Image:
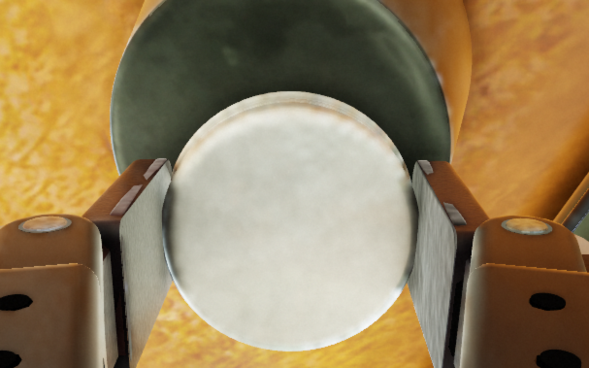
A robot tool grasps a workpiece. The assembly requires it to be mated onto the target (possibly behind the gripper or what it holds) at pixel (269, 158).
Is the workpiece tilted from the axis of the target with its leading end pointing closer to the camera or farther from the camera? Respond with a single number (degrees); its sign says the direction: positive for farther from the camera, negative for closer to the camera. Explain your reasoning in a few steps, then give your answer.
Leading end at (290, 214)
10 mm back along its center line: (290, 233)
If it were straight, that would be at (280, 248)
The difference has a component of 15.5 px closer to the camera
At about 4.71 px/mm, that's 15.5 / 4.71 = 3.3 mm
Its back end leans asin(3.3 / 10) = 19° that way, so its leading end points farther from the camera
=> +19

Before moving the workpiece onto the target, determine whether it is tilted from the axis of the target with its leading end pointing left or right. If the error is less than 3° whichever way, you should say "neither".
left

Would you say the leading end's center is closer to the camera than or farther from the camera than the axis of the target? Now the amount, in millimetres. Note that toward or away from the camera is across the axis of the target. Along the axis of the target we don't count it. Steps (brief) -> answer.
Leading end at (290, 214), target at (269, 158)
Gap along the axis ≈ 12.2 mm
Pushed straight on, it lands at (300, 177)
Its miss has a component of 9.3 px farther from the camera
Scale that way ≈ 4.38 px/mm
Offset = 9.3 / 4.38 = 2.1 mm
=> 2.1 mm farther
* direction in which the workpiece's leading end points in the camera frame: [-0.01, -0.29, 0.96]
